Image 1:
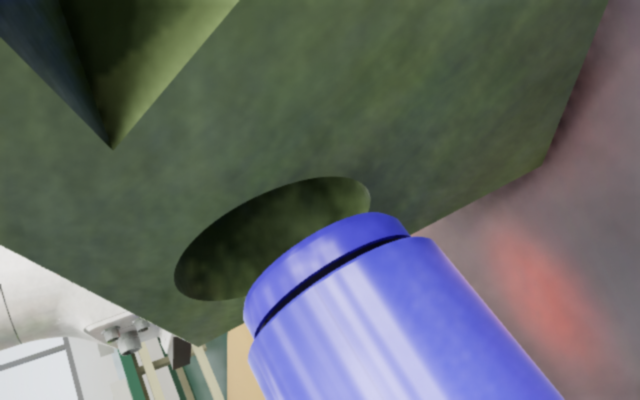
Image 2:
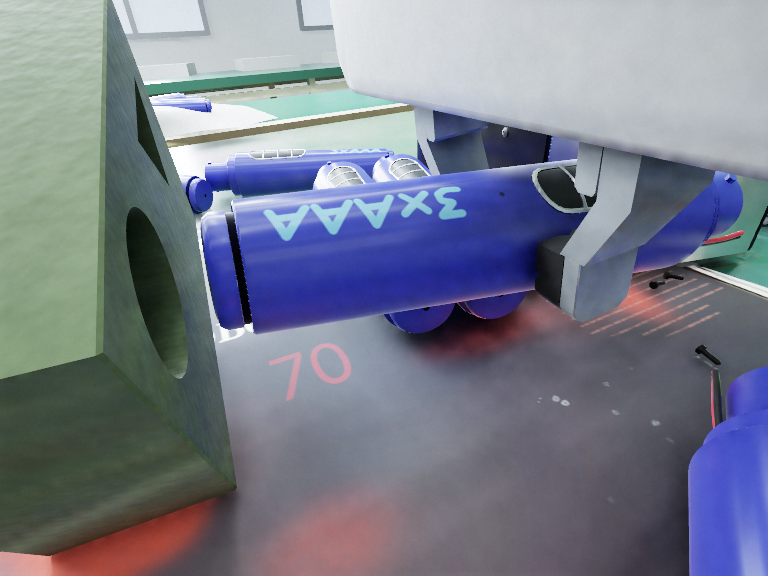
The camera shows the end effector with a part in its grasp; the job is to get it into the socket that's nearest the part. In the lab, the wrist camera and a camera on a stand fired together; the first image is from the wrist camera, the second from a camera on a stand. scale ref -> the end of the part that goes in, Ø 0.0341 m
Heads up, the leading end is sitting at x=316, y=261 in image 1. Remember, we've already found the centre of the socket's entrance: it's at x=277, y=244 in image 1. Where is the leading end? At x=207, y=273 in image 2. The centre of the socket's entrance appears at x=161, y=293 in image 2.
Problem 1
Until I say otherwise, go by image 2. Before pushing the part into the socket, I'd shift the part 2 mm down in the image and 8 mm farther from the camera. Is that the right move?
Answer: Not yet. That move goes the wrong way. Swing the part's back end 4° up in the image and 3° closer to the camera, pivoting on its leading end. Move the part 2 mm down in the image and 8 mm closer to the camera. Then slide it straight in.
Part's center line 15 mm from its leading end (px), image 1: x=370, y=345
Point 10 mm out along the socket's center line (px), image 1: x=302, y=294
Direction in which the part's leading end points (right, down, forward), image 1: [-0.51, -0.75, 0.42]
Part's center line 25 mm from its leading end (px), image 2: x=313, y=258
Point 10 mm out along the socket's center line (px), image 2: x=212, y=282
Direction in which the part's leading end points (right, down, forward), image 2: [-0.93, 0.16, -0.34]
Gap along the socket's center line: 9 mm
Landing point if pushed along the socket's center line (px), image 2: x=166, y=282
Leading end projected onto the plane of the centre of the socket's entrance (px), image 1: x=293, y=216
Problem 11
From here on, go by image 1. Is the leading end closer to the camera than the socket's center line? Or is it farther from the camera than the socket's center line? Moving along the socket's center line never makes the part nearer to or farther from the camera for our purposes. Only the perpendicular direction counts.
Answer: Closer
